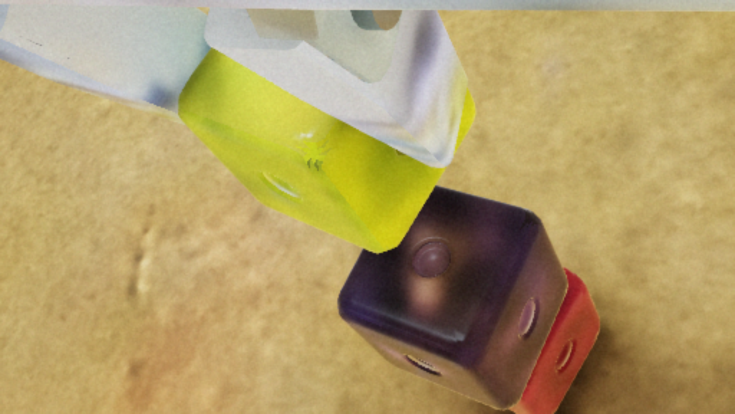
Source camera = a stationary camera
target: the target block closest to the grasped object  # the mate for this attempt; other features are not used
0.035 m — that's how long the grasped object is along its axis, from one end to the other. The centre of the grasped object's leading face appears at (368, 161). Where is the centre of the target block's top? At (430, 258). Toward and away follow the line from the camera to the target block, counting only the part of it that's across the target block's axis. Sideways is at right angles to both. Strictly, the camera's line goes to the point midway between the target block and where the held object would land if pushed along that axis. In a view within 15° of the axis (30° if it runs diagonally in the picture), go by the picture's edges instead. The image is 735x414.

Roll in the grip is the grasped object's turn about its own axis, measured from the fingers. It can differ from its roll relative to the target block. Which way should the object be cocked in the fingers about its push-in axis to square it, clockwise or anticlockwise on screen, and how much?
anticlockwise, 12°
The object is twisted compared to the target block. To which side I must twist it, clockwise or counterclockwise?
Counterclockwise
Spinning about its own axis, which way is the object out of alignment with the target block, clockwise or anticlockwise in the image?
It's out clockwise.
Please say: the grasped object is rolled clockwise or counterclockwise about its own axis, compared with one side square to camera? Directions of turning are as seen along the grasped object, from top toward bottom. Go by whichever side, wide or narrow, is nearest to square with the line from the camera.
Counterclockwise
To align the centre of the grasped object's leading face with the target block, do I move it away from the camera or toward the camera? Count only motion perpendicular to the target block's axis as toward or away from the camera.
Toward
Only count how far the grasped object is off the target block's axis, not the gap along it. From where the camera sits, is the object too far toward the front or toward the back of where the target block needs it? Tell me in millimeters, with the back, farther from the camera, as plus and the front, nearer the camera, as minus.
+14.0 mm
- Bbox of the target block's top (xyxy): [328, 173, 537, 359]
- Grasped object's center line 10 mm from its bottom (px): (349, 132)
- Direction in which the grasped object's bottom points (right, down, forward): [0.37, 0.50, 0.78]
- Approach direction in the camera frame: [0.38, 0.50, 0.78]
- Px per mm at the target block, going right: 4.8
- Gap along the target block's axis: 20.3 mm
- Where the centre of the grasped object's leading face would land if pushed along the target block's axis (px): (404, 211)
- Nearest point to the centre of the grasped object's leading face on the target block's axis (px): (396, 210)
